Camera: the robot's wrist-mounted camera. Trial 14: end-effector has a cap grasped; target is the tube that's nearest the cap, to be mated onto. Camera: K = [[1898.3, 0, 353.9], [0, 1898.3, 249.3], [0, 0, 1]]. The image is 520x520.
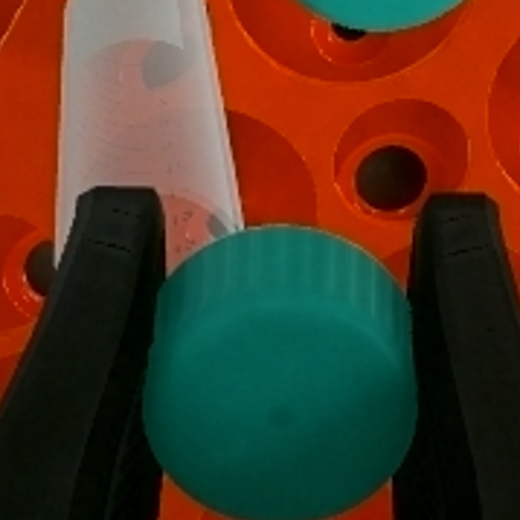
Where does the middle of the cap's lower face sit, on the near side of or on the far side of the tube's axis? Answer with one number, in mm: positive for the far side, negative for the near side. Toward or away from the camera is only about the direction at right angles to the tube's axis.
-1.5
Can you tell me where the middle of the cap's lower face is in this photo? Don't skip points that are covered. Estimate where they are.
[281, 347]
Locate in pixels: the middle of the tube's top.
[152, 273]
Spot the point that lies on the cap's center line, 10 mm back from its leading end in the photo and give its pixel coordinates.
[280, 413]
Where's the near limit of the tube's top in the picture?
[140, 184]
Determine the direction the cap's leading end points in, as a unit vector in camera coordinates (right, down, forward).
[-0.03, -0.43, 0.90]
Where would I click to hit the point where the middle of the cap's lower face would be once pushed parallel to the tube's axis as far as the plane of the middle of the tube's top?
[262, 243]
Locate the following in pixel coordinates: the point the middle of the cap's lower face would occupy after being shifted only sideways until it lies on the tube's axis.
[160, 380]
